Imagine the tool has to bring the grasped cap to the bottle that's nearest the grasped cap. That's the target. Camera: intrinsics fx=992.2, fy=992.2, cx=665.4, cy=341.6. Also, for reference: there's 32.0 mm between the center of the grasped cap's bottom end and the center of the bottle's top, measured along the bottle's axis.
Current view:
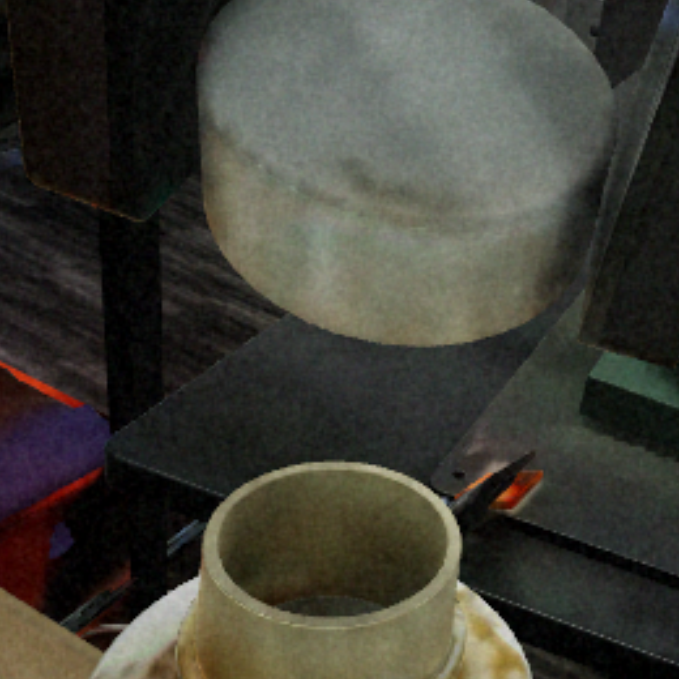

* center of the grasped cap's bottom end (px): (408, 199)
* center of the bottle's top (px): (337, 534)
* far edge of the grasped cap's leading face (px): (417, 79)
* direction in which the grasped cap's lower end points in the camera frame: [-0.28, 0.60, 0.75]
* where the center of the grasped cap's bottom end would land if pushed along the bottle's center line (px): (372, 535)
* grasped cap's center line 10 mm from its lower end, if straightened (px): (422, 63)
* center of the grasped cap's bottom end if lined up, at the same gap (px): (366, 194)

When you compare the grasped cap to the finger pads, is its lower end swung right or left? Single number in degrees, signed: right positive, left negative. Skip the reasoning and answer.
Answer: -1

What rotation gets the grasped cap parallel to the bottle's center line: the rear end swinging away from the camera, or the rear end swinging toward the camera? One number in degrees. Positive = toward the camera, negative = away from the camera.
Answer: -22

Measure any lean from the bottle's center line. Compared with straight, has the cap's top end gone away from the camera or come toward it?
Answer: Toward
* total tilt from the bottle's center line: 22 degrees
